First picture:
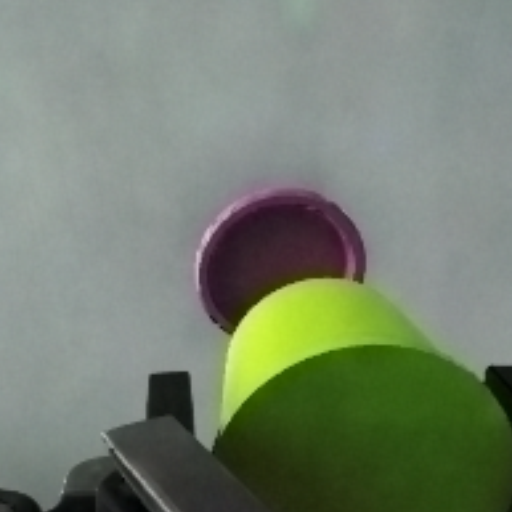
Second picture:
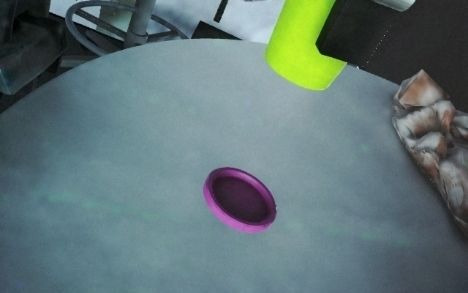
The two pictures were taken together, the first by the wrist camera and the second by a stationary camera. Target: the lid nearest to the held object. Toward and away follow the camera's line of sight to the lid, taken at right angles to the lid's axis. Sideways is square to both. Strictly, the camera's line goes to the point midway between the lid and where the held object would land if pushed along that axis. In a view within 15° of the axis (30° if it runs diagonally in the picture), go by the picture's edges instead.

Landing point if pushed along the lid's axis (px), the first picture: [270, 235]
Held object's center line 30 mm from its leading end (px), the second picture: [326, 13]
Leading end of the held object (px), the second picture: [296, 69]
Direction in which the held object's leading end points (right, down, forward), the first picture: [-0.04, -0.28, 0.96]
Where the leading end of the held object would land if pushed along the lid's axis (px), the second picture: [225, 193]
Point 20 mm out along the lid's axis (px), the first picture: [289, 293]
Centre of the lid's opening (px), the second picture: [242, 194]
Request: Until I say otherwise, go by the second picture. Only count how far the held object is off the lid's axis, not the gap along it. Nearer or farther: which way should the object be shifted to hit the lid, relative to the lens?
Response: Farther
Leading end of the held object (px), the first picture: [320, 360]
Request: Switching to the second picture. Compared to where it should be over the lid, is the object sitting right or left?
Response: left
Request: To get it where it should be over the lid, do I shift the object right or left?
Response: right
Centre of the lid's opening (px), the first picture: [280, 270]
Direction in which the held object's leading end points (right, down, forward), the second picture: [-0.38, 0.76, 0.53]
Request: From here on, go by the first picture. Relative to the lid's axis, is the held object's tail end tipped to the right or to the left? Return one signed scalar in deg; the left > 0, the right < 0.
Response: -1
